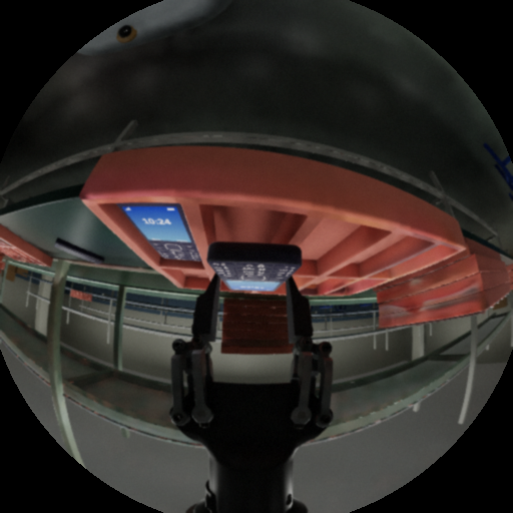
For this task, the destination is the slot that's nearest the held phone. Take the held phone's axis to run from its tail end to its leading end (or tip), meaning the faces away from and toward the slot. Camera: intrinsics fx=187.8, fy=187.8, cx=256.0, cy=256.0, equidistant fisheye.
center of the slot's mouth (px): (244, 252)
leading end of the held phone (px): (253, 267)
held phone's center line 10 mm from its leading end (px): (253, 278)
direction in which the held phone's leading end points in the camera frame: [0.03, -0.95, 0.30]
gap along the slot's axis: 14 mm
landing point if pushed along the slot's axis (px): (254, 253)
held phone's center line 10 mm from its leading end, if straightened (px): (253, 278)
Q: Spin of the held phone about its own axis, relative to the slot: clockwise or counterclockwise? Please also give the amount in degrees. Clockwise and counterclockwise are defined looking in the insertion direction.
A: counterclockwise, 6°
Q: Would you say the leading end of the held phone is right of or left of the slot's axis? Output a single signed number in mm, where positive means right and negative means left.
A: 8
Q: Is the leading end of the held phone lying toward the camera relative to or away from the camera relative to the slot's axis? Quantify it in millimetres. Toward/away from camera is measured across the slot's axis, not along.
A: Unclear from this view: somewhere between 3 mm toward and 8 mm away. I'd look again from closer, or from another side.
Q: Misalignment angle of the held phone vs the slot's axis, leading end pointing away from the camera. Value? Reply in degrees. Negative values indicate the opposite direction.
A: -3
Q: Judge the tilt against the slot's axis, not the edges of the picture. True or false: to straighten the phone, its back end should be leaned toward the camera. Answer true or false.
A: true
